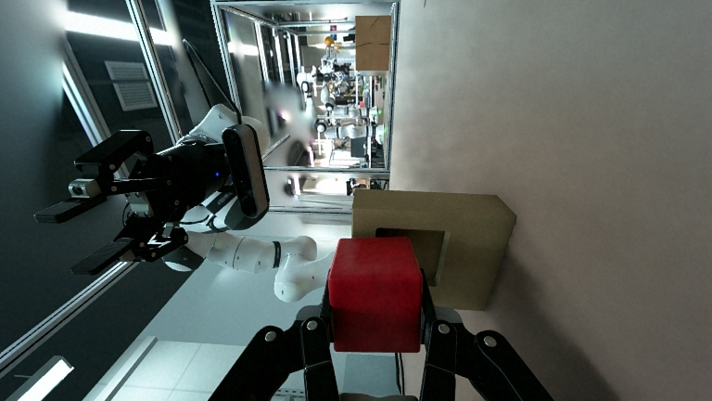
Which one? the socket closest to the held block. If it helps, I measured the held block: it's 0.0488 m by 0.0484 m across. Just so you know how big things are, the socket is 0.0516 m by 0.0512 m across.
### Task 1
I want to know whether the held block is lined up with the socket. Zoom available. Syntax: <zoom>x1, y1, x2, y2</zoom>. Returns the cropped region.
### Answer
<zoom>310, 171, 540, 401</zoom>
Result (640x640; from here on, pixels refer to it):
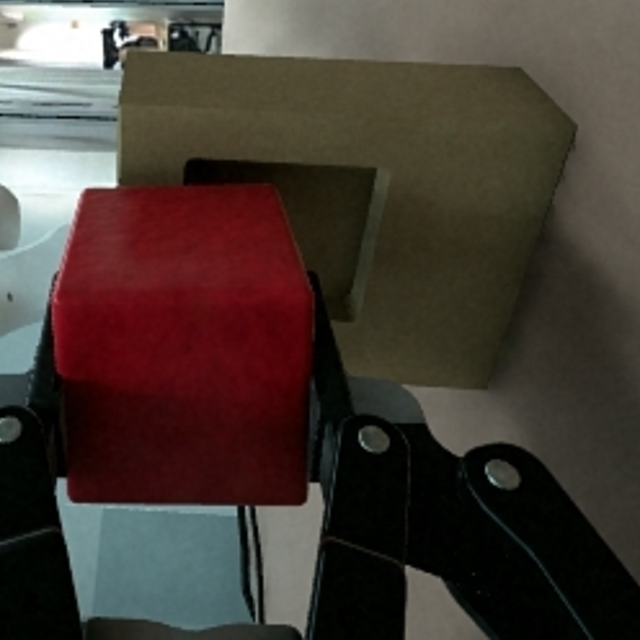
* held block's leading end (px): [180, 270]
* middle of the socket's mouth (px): [276, 244]
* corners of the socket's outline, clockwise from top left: [184, 157], [392, 168], [358, 322], [175, 311]
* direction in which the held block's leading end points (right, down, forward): [0.05, -0.27, 0.96]
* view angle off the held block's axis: 31°
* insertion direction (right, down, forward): [0.07, -0.45, 0.89]
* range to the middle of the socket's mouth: 19.7 cm
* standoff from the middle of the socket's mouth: 9.8 mm
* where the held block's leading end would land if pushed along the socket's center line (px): [180, 245]
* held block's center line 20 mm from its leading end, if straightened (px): [179, 329]
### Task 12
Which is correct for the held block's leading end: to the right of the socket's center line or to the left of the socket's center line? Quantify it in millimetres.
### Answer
left, 25.4 mm
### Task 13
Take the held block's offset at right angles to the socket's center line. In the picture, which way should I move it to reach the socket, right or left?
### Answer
right
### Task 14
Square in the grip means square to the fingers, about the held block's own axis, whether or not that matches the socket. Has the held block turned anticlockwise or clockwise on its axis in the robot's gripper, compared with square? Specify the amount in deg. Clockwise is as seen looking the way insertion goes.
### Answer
anticlockwise, 1°
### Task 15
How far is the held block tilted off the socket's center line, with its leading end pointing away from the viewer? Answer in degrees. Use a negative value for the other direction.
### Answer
+11
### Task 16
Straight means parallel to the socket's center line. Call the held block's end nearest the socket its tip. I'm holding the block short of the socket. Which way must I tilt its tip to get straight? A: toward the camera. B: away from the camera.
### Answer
A
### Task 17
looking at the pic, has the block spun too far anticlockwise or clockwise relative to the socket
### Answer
anticlockwise
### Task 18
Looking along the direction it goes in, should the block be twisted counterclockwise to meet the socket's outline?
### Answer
No.
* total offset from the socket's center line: 25.4 mm
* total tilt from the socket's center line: 11°
